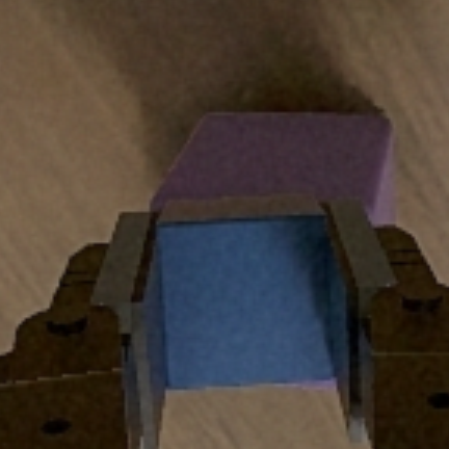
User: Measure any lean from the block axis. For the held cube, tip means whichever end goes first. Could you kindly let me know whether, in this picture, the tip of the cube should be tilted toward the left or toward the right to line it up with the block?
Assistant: The tip should be tilted toward the right.

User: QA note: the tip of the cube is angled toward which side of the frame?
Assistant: Left

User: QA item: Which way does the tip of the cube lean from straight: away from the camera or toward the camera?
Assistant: The tip leans 25° away from the camera.

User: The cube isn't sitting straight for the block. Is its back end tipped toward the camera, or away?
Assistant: Toward

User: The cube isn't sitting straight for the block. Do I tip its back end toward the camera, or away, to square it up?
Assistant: Away

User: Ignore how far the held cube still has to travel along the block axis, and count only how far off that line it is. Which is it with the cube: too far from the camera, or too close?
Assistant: Too close to the camera, 12 mm.

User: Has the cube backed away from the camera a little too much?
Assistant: No

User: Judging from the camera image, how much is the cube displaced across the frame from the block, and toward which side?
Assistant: 5 mm toward the left

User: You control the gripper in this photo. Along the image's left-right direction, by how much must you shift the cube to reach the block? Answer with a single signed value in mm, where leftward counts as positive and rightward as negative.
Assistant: -5 mm
